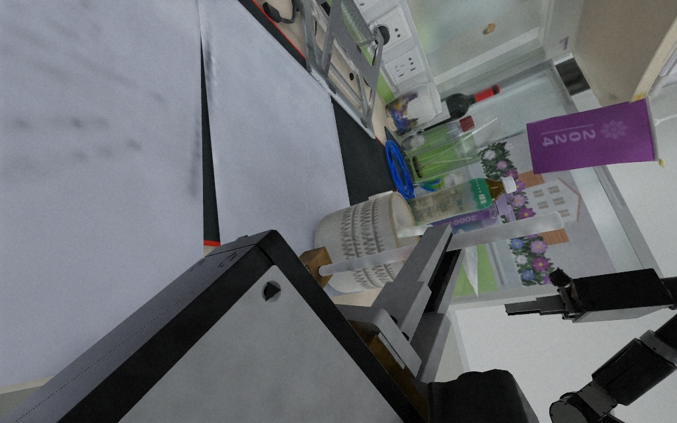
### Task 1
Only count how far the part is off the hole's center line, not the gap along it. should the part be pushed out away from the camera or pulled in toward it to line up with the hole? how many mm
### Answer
pushed out away from the camera, 3 mm

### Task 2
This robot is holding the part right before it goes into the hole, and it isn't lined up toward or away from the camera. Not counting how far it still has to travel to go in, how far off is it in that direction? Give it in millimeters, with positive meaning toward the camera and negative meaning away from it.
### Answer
+3 mm

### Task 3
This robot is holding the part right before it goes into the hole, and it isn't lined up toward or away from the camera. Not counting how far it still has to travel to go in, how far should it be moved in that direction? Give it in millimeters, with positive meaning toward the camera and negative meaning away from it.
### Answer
-3 mm

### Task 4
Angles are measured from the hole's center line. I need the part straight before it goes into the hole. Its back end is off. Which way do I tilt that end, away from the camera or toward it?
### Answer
Away from the camera.

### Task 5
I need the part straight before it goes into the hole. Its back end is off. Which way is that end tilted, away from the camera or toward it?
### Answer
Toward the camera.
